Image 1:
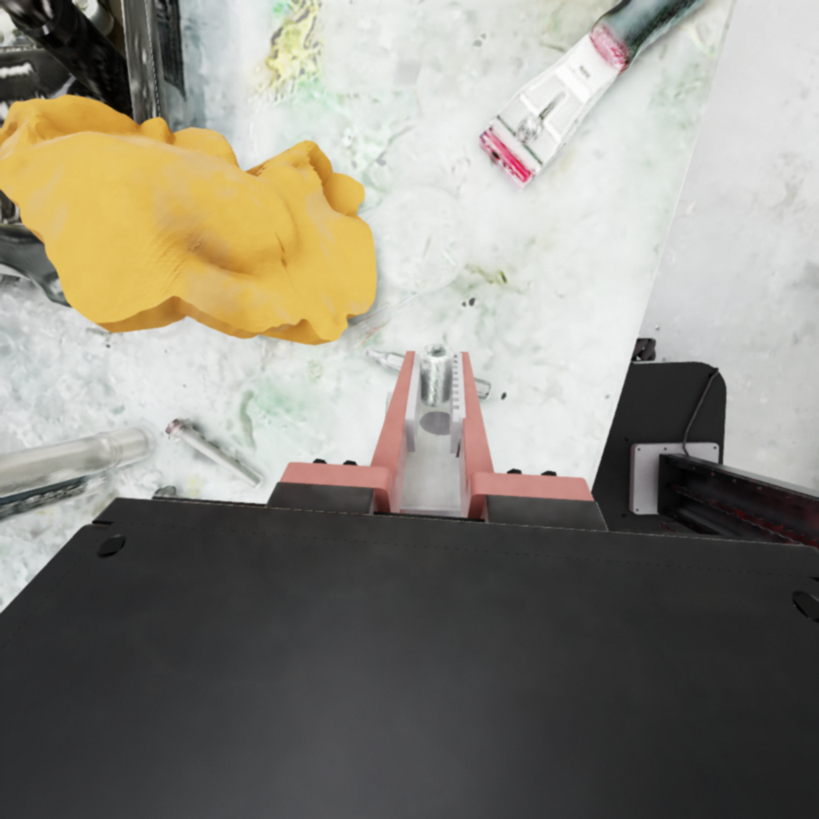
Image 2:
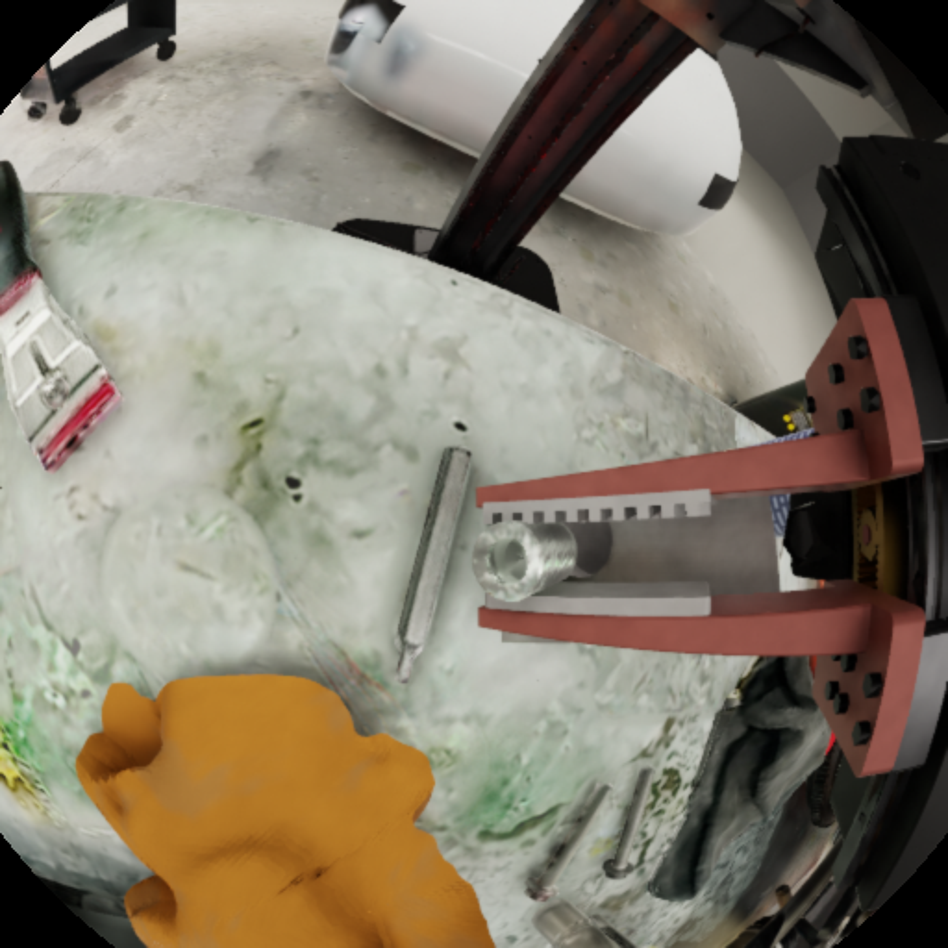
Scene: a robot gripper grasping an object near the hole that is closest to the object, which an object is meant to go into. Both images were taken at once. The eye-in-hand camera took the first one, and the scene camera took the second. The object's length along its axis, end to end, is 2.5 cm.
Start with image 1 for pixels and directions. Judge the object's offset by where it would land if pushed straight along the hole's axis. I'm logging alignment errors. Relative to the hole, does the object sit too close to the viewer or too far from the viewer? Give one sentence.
It sits too far from the viewer.

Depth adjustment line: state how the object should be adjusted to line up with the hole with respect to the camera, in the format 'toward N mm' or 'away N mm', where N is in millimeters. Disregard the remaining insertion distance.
toward 2.4 mm

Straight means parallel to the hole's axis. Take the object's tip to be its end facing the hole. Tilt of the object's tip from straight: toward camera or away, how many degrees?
Away, 7.7°

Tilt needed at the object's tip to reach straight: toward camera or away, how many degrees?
Toward, 7.7°

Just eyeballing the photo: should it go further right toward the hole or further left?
It should go further right.

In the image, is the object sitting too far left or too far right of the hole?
Left

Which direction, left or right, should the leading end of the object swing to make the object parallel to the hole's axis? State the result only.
left
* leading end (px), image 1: (435, 398)
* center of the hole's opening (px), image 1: (439, 423)
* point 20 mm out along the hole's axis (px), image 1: (444, 388)
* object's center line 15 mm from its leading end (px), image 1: (436, 372)
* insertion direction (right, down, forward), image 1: [-0.06, 0.79, 0.61]
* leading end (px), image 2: (550, 551)
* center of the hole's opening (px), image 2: (580, 540)
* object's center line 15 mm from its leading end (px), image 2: (527, 557)
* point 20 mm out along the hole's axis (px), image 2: (546, 535)
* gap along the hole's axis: 12.1 mm
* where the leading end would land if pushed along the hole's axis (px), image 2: (570, 552)
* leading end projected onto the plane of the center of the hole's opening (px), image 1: (432, 419)
